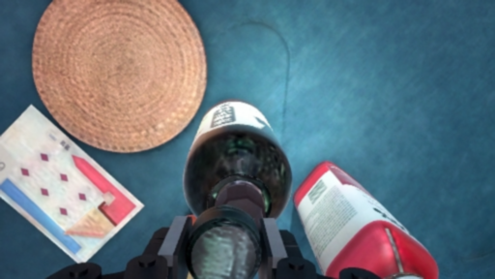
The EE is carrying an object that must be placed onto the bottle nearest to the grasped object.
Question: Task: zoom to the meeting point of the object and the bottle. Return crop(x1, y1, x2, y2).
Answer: crop(170, 139, 310, 279)
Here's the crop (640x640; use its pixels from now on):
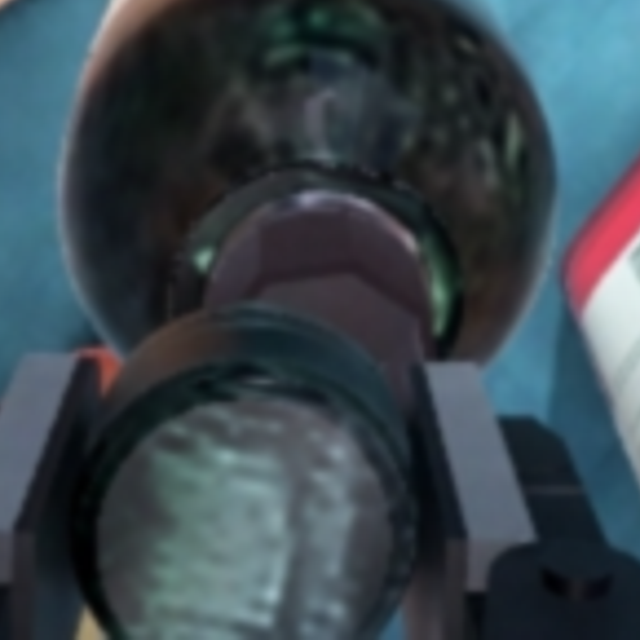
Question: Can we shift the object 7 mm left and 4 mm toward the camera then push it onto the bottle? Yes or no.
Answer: No. That move goes the wrong way. Tilt the object's rear end 7 deg away from the camera, pivoting on its leading end. Move the object 7 mm right and 4 mm toward the camera. Then push it straight on.
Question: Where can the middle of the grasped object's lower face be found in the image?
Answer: (248, 453)
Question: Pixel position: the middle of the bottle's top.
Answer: (323, 372)
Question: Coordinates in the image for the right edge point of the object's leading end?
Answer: (404, 447)
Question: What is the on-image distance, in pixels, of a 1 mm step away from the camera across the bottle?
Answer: 9.5
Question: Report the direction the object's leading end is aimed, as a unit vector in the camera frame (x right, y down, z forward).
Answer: [-0.05, -0.10, 0.99]
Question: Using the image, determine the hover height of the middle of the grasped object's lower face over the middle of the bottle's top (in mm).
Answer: 8 mm
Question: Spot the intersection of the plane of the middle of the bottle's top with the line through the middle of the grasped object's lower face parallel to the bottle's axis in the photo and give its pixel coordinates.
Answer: (249, 411)
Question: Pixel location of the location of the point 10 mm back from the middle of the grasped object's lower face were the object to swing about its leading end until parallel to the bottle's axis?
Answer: (247, 510)
